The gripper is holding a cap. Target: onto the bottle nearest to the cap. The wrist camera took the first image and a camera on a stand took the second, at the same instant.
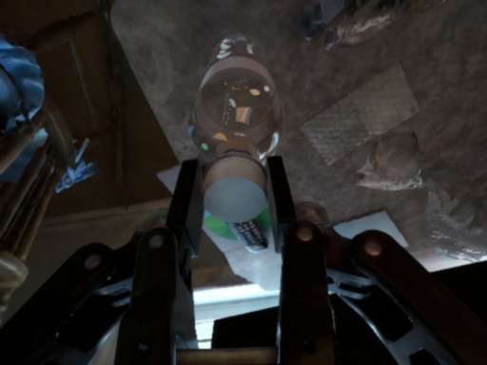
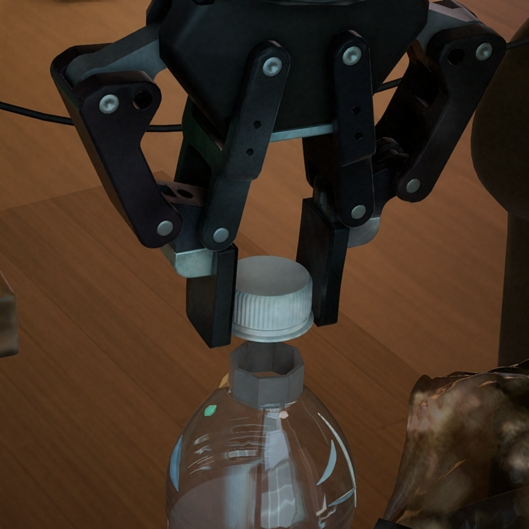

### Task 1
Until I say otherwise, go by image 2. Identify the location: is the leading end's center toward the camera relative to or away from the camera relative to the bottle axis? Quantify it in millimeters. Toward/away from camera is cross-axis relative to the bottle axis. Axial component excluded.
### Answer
3.1 mm away
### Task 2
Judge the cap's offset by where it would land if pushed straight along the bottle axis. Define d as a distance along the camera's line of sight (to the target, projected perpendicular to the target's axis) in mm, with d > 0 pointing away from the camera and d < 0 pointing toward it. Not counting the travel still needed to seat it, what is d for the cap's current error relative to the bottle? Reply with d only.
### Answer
3.1
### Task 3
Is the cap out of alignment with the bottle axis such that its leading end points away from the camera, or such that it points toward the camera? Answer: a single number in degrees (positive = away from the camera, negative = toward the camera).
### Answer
-1
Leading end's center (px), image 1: (235,179)
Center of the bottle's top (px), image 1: (235,167)
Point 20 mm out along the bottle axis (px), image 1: (234,193)
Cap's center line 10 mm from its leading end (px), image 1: (235,193)
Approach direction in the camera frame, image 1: [-0.01, -0.65, 0.76]
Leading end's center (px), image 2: (265,318)
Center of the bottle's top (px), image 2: (266,358)
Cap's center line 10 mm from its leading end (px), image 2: (266,291)
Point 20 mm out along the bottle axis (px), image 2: (269,305)
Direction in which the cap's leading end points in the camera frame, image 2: [-0.03, 0.88, 0.48]
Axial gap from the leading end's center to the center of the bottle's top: 13.3 mm
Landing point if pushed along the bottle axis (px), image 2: (263,353)
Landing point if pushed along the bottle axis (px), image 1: (236,162)
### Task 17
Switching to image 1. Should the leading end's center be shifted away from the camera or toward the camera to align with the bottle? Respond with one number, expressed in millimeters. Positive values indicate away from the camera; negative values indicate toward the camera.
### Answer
+3.2
